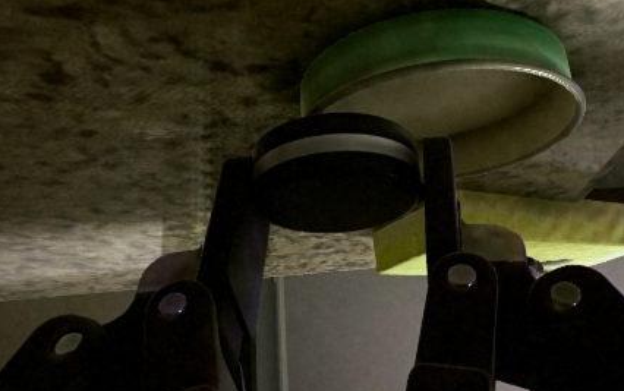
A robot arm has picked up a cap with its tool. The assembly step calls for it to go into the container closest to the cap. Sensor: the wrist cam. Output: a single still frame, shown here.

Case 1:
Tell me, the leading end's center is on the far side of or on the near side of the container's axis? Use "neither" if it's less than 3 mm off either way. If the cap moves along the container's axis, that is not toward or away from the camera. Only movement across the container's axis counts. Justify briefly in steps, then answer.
Leading end at [334, 152], container at [439, 136]
Gap along the axis ≈ 4.6 mm
Pushed straight in, it lands at [333, 135]
Its miss has a component of 12.9 px to the near side
Scale that way ≈ 1.54 px/mm
Offset = 12.9 / 1.54 = 8.4 mm
Answer: near side
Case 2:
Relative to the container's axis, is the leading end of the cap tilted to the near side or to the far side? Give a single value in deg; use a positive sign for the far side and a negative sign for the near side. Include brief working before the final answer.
If it were straight, the cap would be seen about 68° from end-on
It's seen about 63° from end-on
Its rear end leans 68 - 63 = 5° to the near side, so its leading end points to the far side
Answer: 5
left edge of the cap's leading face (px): [253, 161]
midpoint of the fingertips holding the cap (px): [337, 175]
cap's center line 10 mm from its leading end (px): [337, 189]
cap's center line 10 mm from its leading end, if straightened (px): [337, 191]
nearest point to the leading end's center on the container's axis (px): [441, 153]
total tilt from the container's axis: 5 degrees
